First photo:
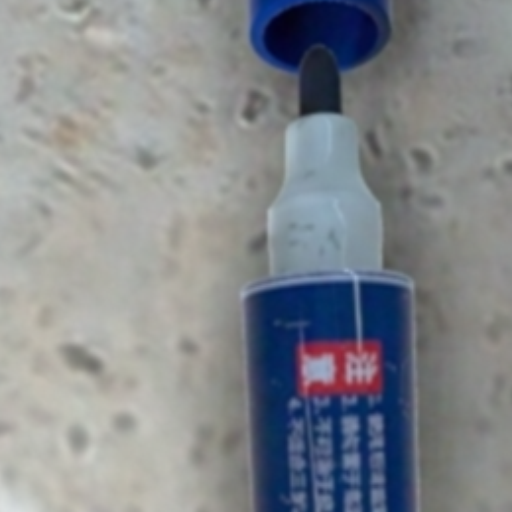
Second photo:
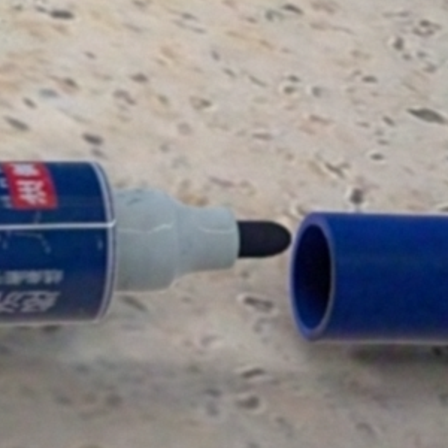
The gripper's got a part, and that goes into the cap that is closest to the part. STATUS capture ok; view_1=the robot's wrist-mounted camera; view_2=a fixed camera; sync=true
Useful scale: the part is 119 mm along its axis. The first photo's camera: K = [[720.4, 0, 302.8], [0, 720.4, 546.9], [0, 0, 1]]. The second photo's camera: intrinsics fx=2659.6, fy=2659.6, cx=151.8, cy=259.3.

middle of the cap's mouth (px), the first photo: (320, 38)
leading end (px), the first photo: (318, 46)
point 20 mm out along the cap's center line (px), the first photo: (325, 229)
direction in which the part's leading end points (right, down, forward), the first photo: [-0.04, -0.99, -0.15]
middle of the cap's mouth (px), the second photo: (311, 276)
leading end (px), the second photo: (291, 238)
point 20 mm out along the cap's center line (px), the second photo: (150, 273)
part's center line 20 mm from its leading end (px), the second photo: (127, 241)
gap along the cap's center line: 3.6 mm
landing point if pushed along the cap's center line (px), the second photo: (320, 239)
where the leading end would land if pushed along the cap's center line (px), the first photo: (317, 9)
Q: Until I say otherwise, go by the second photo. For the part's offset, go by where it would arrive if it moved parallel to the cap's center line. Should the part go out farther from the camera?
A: Yes
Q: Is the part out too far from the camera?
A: No
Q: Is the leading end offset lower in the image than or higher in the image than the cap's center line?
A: higher
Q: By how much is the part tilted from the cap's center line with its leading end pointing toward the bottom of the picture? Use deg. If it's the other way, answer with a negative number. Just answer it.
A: -2
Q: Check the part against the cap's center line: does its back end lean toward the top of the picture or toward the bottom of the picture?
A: down
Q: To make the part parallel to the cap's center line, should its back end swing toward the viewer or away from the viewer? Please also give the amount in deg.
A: 1 deg toward
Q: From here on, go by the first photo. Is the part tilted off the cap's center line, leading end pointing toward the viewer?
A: yes
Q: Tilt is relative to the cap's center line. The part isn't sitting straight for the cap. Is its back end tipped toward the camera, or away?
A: Away
